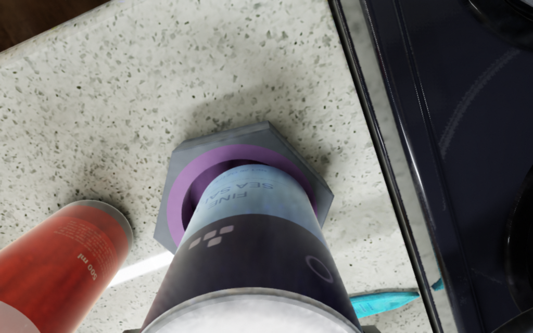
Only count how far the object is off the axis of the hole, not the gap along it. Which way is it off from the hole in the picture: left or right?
Right
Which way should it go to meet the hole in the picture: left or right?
Left
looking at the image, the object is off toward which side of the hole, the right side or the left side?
the right side
